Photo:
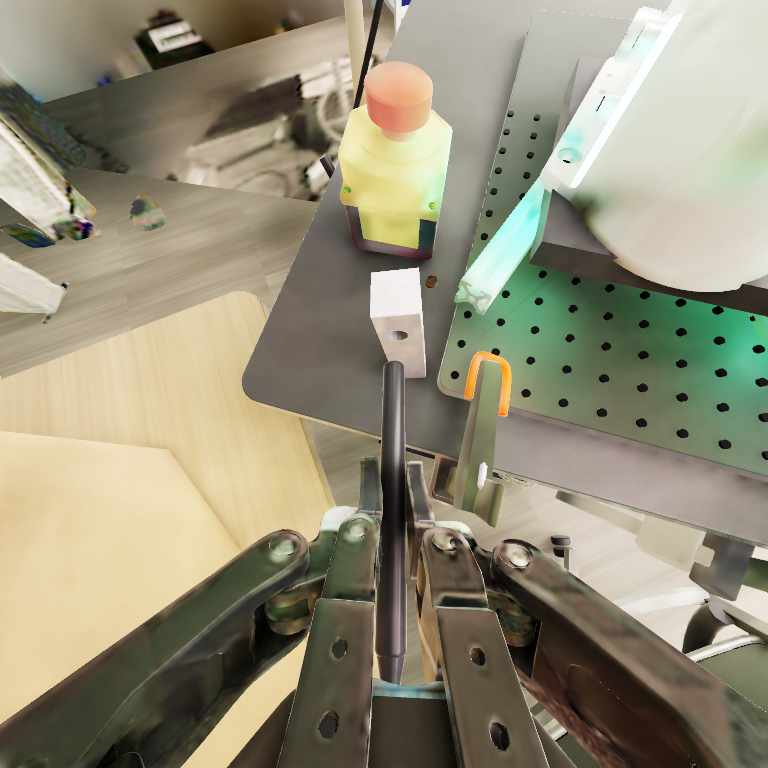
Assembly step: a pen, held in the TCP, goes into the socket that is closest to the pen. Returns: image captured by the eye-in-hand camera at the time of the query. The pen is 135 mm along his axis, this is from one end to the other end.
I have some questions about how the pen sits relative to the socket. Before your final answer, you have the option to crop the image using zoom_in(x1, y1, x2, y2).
zoom_in(330, 290, 470, 430)
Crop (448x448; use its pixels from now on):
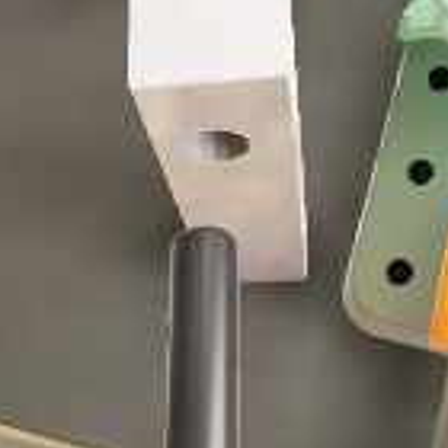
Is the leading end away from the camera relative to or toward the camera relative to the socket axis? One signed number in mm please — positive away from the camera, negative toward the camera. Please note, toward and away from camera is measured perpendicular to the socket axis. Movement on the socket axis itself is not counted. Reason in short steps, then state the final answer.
Leading end at [205, 238], socket at [215, 146]
Gap along the axis ≈ 15.7 mm
Pushed straight in, it lands at [204, 153]
Its miss has a component of 6.7 px away from the camera
Scale that way ≈ 2.68 px/mm
Offset = 6.7 / 2.68 = 2.5 mm
=> 2.5
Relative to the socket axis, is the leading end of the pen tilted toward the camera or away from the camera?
away
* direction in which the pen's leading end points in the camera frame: [0.02, -0.87, 0.49]
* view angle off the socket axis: 63°
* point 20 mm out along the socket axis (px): [216, 257]
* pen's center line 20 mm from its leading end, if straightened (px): [206, 355]
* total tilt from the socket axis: 12°
